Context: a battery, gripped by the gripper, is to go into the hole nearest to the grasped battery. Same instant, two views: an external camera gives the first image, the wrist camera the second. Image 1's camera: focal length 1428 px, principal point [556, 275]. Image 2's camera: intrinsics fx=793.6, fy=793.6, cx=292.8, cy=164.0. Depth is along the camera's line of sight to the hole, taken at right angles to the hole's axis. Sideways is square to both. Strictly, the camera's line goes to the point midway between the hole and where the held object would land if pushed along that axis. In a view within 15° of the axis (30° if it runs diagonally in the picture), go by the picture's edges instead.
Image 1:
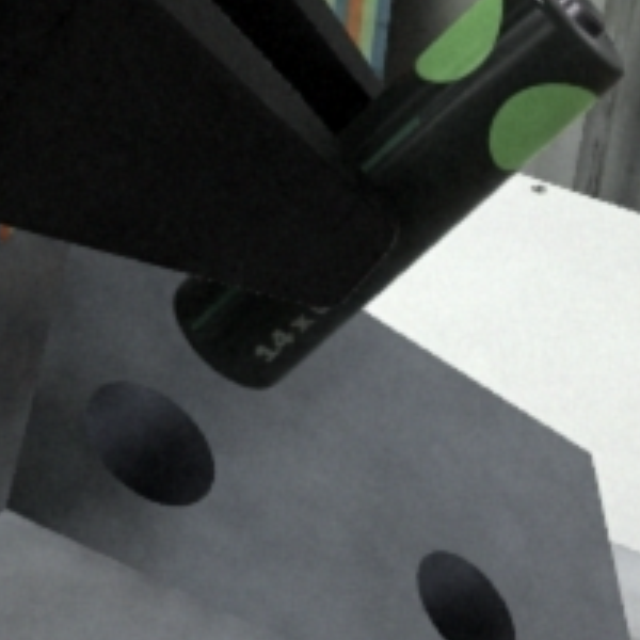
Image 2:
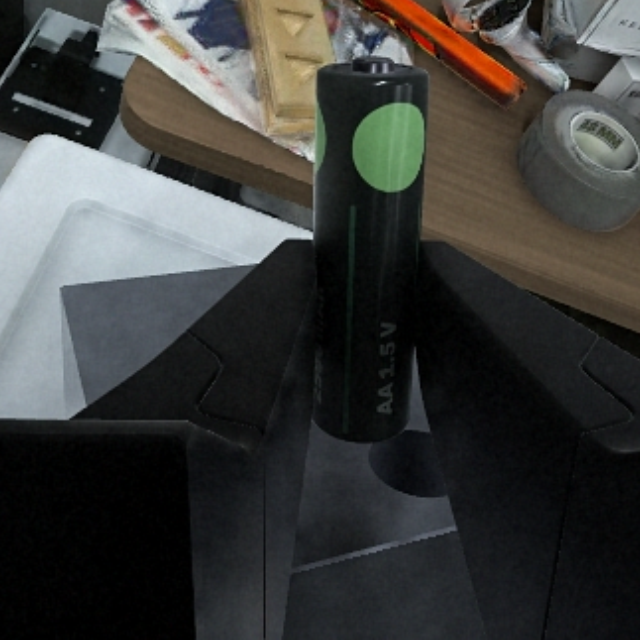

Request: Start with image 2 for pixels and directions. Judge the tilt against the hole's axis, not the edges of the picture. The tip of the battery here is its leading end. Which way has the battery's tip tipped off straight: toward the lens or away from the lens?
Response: Toward the lens, by 1.9°.
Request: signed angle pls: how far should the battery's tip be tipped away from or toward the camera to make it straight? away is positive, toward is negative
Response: +1.9°
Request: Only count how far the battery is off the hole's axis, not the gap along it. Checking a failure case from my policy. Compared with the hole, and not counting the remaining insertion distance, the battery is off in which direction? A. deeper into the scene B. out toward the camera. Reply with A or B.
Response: B
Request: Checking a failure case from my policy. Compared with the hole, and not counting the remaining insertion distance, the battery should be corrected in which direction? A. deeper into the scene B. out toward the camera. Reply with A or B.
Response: A
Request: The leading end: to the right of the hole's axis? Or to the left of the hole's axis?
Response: Left
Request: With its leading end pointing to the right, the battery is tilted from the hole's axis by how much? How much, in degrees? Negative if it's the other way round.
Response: 2.7
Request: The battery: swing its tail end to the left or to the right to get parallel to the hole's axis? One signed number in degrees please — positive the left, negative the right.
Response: -2.7
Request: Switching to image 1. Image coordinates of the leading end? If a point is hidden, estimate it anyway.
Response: [225, 337]
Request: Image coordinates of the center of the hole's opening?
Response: [151, 442]
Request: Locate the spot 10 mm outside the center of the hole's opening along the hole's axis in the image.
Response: [213, 381]
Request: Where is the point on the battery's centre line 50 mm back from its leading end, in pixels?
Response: [583, 10]
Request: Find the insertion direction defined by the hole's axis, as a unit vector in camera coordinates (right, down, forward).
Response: [-0.69, 0.62, 0.36]
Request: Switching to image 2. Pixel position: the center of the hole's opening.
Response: [419, 461]
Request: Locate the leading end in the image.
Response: [359, 416]
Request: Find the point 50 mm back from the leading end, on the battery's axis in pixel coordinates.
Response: [372, 64]
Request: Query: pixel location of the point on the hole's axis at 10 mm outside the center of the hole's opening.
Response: [426, 403]
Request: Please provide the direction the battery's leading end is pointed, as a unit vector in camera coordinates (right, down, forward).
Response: [-0.01, 0.96, 0.26]
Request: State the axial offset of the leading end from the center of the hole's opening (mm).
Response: 8.5 mm
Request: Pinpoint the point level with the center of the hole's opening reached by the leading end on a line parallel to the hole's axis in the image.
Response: [354, 466]
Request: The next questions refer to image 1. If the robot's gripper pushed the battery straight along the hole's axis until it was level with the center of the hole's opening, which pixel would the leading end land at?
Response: [175, 386]
